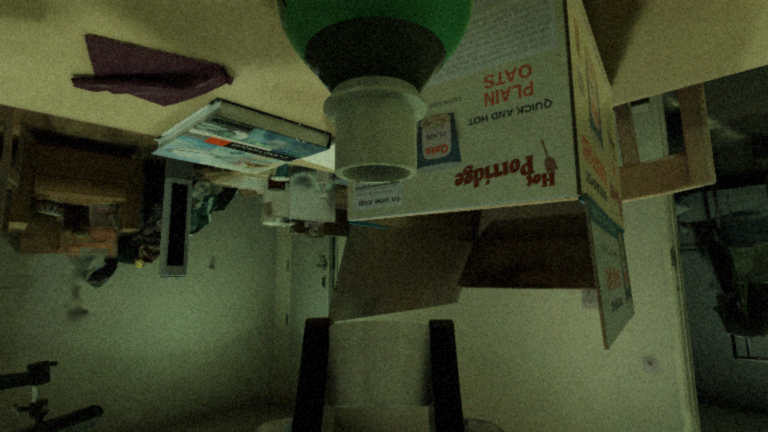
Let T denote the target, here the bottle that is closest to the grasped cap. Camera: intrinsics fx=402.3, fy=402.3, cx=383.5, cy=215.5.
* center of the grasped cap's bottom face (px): (379, 328)
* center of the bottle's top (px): (376, 174)
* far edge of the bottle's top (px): (376, 183)
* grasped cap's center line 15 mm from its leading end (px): (379, 382)
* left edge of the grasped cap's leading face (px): (328, 328)
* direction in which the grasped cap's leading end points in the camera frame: [0.00, -0.92, 0.40]
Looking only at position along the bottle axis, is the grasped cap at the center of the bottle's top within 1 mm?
no
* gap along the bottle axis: 46.3 mm
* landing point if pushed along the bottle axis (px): (378, 176)
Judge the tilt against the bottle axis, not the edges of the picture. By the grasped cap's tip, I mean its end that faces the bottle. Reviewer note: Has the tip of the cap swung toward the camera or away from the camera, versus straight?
The tip has swung 16° away from the camera.
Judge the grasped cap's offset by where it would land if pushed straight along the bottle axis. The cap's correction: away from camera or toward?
Toward the camera.
